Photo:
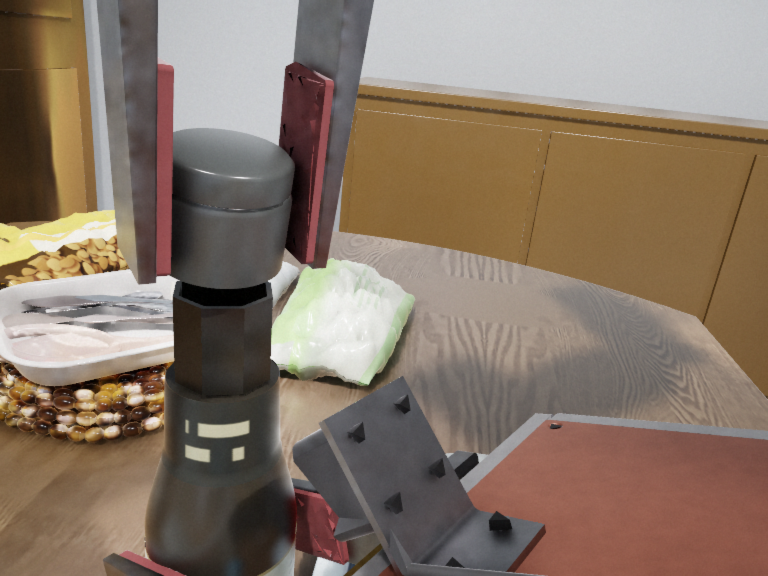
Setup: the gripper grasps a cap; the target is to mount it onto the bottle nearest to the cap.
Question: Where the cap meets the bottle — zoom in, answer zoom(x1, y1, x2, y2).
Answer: zoom(70, 80, 330, 340)
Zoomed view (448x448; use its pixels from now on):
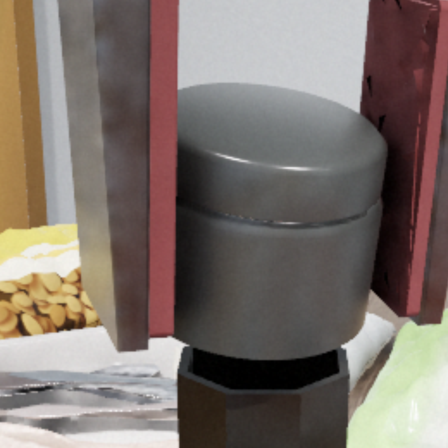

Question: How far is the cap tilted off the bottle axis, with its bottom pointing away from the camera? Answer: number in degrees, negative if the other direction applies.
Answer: 10

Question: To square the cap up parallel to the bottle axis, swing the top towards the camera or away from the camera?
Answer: Away

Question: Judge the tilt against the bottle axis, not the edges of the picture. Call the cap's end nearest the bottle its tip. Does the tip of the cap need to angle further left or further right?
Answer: Further right

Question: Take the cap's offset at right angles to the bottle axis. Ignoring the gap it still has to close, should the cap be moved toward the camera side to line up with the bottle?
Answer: No

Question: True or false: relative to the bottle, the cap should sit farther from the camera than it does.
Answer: True

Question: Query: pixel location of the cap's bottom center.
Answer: (255, 301)

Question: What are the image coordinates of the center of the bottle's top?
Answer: (265, 360)

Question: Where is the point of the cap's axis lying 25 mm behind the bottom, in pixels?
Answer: (271, 133)

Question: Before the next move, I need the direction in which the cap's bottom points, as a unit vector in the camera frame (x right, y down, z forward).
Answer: [-0.21, 0.85, 0.49]

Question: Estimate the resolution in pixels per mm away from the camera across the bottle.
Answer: 2.6

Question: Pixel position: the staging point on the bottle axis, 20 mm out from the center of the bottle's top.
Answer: (265, 228)

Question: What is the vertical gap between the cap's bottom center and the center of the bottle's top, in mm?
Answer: 10.0 mm

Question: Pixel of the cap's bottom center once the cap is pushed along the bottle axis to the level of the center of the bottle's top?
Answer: (255, 366)

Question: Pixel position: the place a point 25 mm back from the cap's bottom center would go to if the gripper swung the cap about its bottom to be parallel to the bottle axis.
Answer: (255, 123)
